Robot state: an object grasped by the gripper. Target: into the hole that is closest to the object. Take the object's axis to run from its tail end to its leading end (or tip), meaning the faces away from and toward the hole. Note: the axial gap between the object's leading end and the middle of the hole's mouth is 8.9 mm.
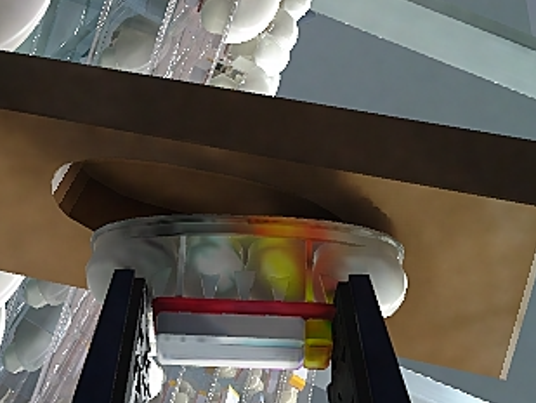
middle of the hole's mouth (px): (197, 217)
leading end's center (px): (245, 248)
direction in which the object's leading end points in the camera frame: [0.07, -0.78, 0.62]
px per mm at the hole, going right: 5.0
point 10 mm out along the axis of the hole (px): (183, 249)
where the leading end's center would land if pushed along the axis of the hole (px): (256, 219)

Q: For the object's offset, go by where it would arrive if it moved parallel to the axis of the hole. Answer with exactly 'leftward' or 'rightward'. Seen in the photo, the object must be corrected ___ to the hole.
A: leftward

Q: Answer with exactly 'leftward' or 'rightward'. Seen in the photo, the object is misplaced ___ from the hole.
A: rightward

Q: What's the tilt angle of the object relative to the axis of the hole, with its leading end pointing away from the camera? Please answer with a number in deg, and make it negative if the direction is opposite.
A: -10

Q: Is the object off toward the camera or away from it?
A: toward

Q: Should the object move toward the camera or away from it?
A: away

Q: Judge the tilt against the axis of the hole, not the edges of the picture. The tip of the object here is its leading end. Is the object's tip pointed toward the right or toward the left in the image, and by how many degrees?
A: Toward the left, 15°

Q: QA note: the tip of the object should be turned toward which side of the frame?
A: Right
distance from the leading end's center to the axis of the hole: 12.2 mm
